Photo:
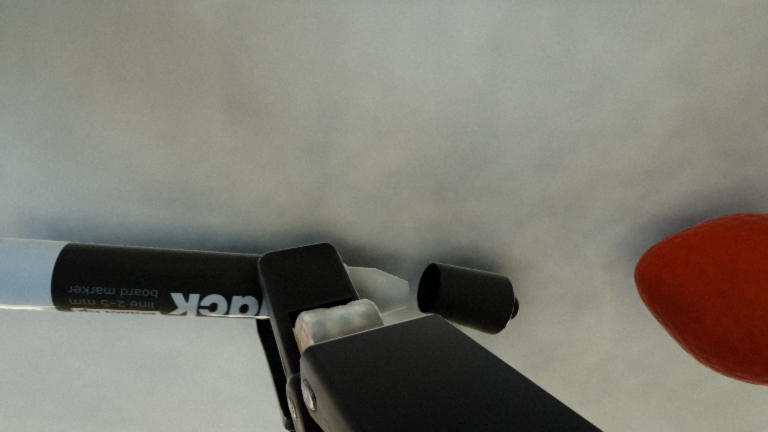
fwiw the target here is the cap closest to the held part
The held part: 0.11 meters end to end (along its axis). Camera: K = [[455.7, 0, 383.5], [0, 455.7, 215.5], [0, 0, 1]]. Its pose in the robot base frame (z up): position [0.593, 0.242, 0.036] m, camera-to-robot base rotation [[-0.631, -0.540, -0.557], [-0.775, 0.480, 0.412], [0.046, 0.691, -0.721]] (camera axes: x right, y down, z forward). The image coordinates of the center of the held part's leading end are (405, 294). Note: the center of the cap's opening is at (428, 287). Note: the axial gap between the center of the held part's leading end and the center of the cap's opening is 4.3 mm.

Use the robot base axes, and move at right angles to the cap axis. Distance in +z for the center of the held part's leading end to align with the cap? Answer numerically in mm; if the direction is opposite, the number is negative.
1.2

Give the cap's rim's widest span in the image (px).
50 px

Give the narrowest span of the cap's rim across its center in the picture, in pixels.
21 px

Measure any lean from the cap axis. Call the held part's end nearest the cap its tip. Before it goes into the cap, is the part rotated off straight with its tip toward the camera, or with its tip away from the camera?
It's rotated with its tip toward the camera.

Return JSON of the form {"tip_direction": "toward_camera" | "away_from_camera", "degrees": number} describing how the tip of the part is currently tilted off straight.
{"tip_direction": "toward_camera", "degrees": 6}

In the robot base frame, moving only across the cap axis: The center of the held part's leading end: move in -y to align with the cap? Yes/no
yes

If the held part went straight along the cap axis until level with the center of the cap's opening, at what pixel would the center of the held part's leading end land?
(418, 297)

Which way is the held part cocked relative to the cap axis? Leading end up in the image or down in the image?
up

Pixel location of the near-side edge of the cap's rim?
(439, 290)

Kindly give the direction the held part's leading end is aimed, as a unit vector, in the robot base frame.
[-0.78, -0.62, -0.05]

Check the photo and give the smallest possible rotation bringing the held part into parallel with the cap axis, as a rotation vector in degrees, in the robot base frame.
[-2, 3, -11]

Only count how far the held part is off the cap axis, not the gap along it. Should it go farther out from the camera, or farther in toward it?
Farther in toward the camera, 5.7 mm.

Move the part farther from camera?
No

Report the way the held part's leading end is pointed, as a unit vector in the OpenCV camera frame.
[0.97, 0.09, 0.22]
